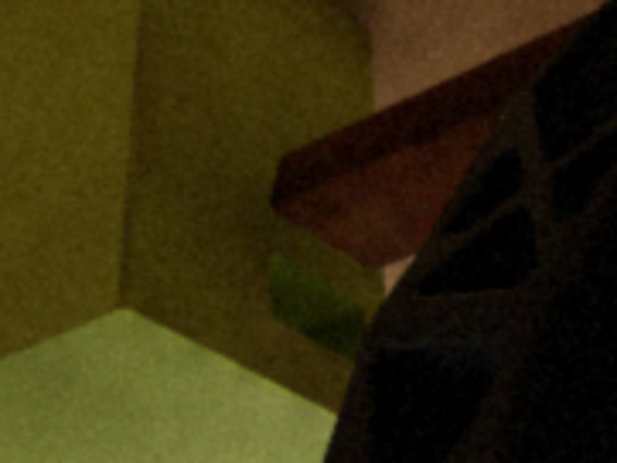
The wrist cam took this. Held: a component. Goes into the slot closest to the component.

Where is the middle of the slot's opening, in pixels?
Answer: (320, 311)
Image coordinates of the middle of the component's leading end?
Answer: (329, 213)
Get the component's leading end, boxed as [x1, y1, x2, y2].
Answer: [267, 152, 386, 273]
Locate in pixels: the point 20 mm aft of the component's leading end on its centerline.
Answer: (460, 159)
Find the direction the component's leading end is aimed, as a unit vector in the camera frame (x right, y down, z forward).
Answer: [-0.73, 0.32, 0.60]
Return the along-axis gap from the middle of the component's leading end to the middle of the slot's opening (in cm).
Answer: 0.5 cm
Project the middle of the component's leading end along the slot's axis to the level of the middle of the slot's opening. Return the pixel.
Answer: (293, 229)
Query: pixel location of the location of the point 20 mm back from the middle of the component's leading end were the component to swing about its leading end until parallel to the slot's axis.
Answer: (482, 147)
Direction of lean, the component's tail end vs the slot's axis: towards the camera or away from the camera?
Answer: towards
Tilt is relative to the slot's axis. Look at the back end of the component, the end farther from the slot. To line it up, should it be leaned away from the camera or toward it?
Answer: Away
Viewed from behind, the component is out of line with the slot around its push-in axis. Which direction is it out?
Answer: Clockwise
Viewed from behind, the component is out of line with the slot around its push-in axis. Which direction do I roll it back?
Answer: Counterclockwise
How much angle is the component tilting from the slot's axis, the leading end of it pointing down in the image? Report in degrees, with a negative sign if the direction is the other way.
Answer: -1
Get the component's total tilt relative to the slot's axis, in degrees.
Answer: 14 deg
